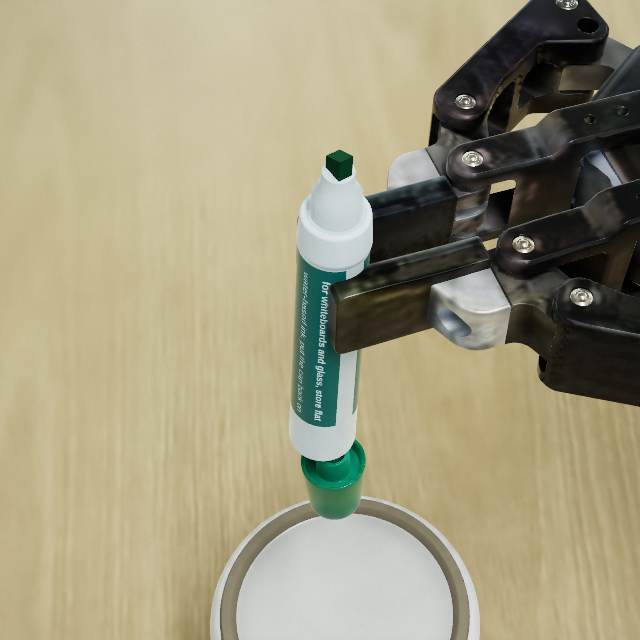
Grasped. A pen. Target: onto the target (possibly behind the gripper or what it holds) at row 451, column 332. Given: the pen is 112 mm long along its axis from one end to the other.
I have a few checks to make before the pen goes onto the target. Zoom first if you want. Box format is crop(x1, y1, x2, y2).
crop(230, 370, 400, 540)
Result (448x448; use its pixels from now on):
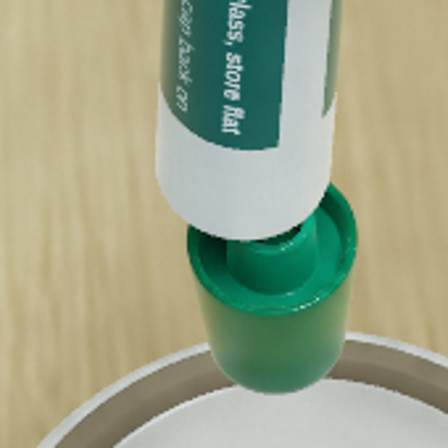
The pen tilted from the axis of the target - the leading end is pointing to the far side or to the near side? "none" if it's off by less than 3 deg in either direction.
none
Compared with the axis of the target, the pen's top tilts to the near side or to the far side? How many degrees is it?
2 deg to the far side
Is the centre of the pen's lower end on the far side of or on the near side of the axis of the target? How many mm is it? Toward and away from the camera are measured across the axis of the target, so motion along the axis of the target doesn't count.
2 mm to the near side
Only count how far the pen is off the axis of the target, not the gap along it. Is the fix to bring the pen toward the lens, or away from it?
Away from the lens, 2 mm.
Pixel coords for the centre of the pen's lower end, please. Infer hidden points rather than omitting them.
(242, 167)
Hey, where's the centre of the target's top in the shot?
(271, 214)
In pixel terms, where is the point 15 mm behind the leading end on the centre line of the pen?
(247, 89)
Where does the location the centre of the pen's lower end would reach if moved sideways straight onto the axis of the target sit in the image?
(268, 153)
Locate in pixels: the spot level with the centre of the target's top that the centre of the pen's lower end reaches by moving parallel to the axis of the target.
(245, 228)
